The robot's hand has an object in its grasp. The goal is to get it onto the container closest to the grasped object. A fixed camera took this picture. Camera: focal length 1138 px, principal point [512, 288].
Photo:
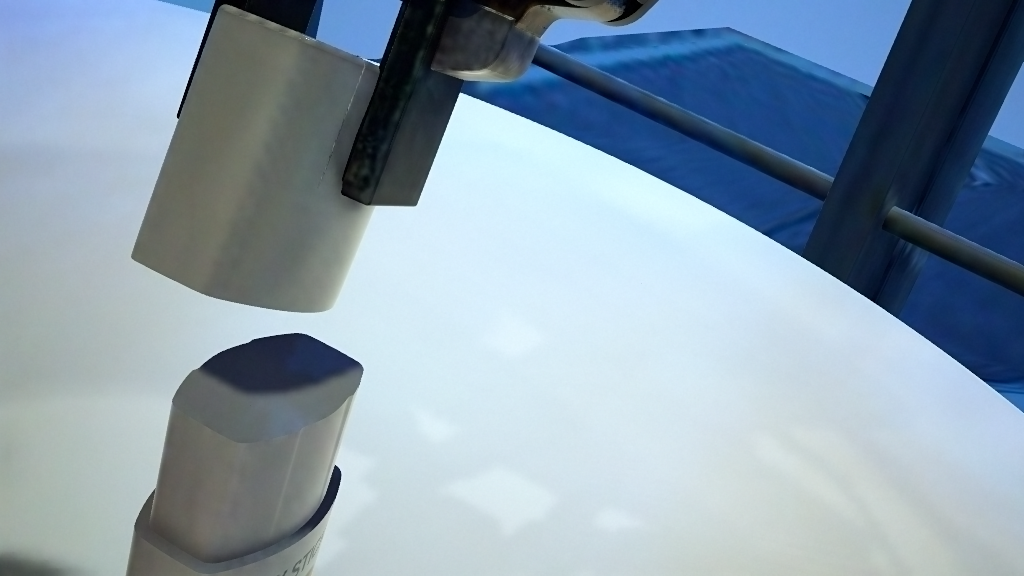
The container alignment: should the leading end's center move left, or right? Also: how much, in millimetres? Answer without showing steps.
Right, 10.1 mm

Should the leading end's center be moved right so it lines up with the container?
Yes

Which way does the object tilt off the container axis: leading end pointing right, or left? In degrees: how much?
Left, 7 degrees

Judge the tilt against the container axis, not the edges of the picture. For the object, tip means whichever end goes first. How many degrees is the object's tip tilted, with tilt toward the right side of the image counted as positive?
-7°

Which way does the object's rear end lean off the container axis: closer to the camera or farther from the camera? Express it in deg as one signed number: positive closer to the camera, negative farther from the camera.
-18

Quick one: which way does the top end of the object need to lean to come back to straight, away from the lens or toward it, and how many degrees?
Toward the lens, 18°

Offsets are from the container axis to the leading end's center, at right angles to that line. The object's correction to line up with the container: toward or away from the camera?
Toward

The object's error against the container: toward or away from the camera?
Away

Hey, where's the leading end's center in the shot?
[241, 280]

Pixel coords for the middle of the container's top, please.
[275, 382]

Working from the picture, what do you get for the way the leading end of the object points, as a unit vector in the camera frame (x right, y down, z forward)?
[-0.38, 0.92, 0.10]

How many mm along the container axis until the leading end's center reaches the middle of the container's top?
15.9 mm

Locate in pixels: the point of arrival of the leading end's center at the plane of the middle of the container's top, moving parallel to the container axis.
[224, 354]
